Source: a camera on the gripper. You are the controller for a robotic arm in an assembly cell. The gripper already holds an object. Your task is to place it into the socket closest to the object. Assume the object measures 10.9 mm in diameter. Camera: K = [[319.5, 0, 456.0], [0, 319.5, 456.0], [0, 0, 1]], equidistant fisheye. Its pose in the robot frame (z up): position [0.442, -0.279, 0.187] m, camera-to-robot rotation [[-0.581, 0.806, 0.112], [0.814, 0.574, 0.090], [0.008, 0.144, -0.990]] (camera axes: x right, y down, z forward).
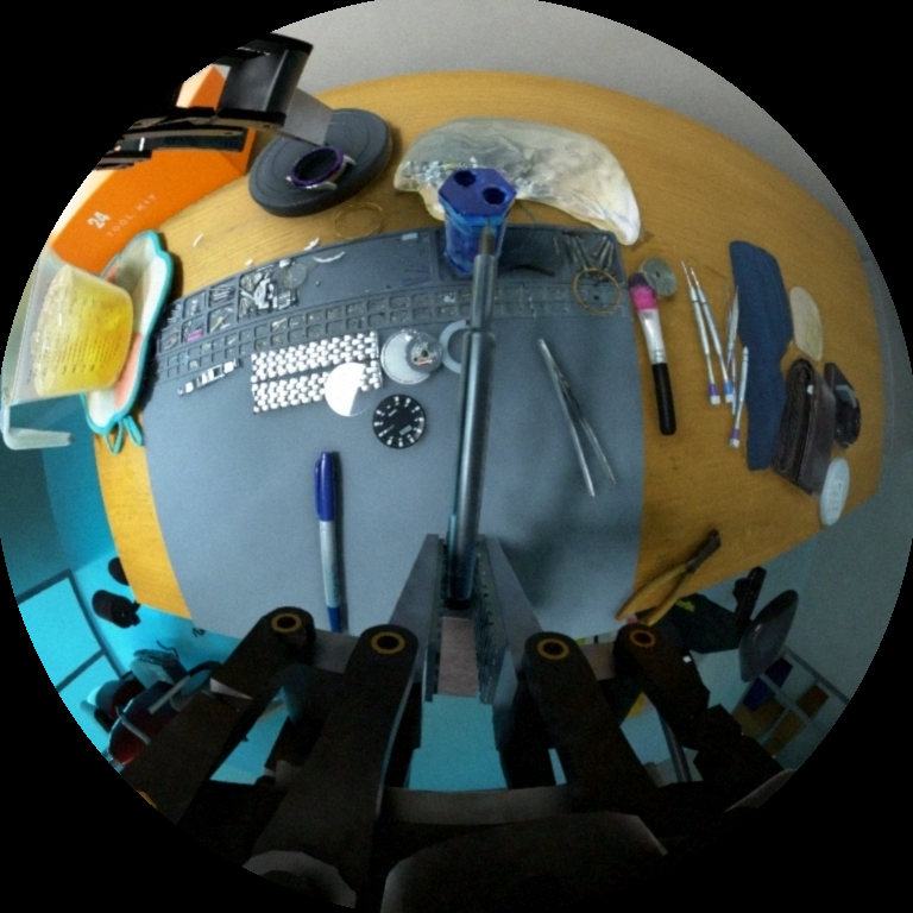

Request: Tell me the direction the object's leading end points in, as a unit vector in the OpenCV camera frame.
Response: [-0.08, 0.98, 0.18]

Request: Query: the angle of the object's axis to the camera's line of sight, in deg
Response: 55

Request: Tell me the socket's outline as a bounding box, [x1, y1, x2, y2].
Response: [439, 591, 473, 610]

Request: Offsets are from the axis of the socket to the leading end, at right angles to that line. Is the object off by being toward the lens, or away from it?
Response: Toward the lens, 2 mm.

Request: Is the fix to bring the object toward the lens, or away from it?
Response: Away from the lens, 2 mm.

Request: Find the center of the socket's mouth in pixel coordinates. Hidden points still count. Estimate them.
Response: (456, 600)

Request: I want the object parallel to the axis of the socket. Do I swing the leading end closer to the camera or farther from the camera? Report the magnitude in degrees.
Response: 2° closer

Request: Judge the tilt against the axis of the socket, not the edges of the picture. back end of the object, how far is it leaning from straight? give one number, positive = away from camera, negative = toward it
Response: -2°

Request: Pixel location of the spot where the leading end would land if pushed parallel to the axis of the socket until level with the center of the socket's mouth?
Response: (455, 602)

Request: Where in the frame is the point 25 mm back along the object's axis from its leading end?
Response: (462, 536)

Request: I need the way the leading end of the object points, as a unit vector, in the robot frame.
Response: [0.86, 0.51, -0.04]

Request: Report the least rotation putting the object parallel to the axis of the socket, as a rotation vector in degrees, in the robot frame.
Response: [1, -2, 0]

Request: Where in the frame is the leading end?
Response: (456, 593)
